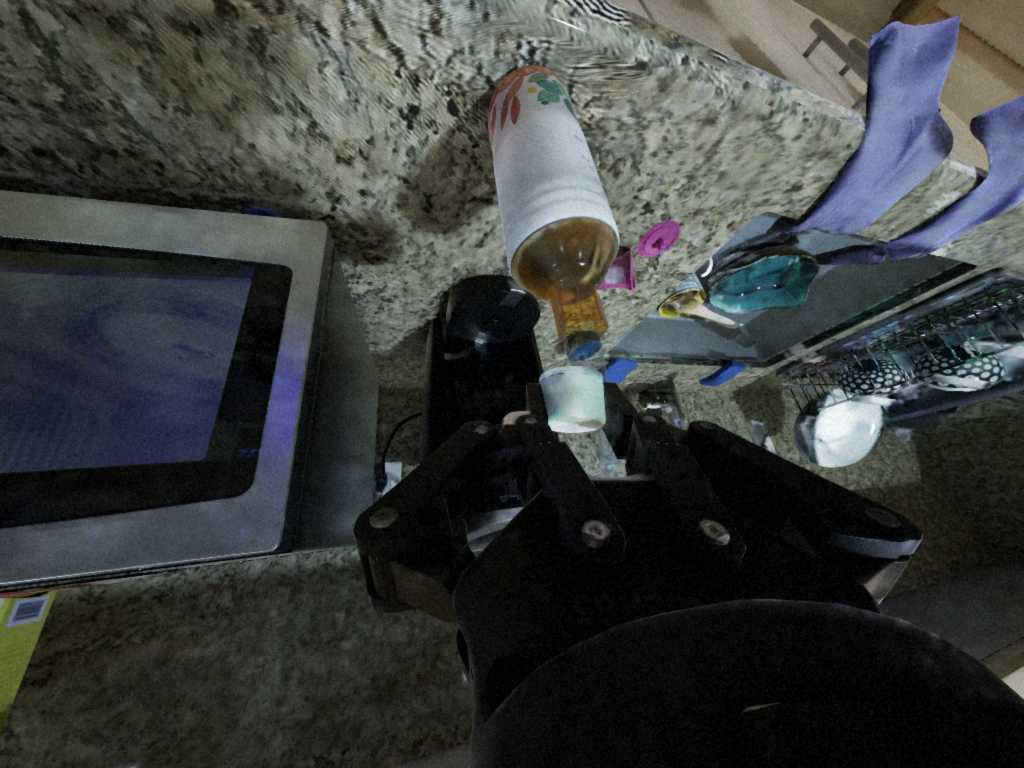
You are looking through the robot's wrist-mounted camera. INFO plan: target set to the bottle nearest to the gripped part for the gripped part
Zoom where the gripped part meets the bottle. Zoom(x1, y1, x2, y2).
zoom(440, 270, 620, 450)
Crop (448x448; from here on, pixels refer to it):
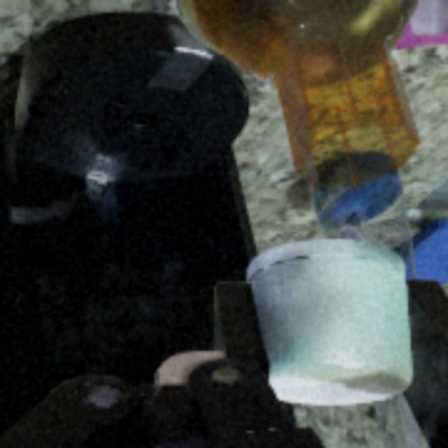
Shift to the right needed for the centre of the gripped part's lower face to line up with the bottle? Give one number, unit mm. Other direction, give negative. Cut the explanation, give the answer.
11.8
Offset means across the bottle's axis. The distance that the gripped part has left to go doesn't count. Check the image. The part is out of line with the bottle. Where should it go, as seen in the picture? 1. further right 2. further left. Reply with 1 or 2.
1
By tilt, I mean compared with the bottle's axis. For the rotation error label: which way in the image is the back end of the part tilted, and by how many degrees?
Left, 10°
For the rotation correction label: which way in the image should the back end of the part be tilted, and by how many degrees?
Right, 10°
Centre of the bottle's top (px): (357, 156)
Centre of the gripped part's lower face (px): (324, 270)
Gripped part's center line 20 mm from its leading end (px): (326, 364)
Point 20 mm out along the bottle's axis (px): (377, 239)
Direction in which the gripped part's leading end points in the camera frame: [0.05, -0.92, 0.38]
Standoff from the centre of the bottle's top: 24.2 mm
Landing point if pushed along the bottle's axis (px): (302, 169)
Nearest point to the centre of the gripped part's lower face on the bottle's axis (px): (382, 258)
